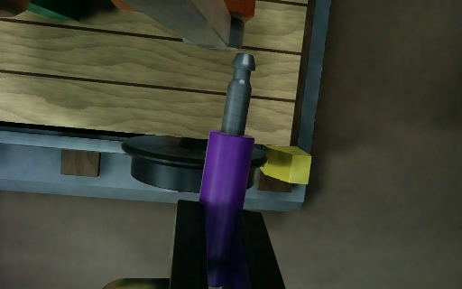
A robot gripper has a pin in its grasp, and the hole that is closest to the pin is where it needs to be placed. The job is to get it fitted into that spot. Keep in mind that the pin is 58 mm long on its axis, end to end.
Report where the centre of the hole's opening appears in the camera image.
[212, 46]

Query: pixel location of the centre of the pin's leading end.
[245, 54]

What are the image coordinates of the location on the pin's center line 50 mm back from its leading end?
[213, 249]

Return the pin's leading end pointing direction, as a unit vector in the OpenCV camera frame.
[0.16, -0.98, -0.11]

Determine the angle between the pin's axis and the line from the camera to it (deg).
85°

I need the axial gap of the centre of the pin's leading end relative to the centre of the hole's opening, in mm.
1.2 mm

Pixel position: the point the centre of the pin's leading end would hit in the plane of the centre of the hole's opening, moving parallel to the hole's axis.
[245, 49]

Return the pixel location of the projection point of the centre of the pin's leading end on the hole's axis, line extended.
[211, 51]

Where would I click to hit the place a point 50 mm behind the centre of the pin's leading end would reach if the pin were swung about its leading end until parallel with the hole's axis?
[224, 247]

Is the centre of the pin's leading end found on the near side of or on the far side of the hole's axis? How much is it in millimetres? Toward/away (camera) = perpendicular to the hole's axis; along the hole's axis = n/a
Unclear from this view: probably between 5.0 mm to the near side and 10.0 mm to the far side. A closer look or another angle would help.

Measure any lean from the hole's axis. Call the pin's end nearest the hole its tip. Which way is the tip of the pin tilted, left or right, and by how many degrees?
Right, 3 degrees

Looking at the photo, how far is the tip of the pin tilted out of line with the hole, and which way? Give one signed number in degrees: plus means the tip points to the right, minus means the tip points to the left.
3°
